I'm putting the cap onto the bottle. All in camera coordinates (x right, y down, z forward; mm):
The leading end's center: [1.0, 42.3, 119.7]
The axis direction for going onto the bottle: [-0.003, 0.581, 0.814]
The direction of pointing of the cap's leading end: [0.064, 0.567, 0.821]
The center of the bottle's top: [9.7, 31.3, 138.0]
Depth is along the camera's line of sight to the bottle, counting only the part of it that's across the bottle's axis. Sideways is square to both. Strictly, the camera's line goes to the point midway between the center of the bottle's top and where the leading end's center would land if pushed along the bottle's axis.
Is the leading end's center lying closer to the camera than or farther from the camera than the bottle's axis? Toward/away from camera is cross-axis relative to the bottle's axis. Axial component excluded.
closer

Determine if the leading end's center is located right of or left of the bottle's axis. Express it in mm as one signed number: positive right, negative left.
-6.2

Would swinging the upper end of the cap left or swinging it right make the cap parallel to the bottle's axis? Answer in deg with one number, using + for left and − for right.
-3.7

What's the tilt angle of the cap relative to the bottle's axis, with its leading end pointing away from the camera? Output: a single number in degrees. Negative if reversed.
1.4
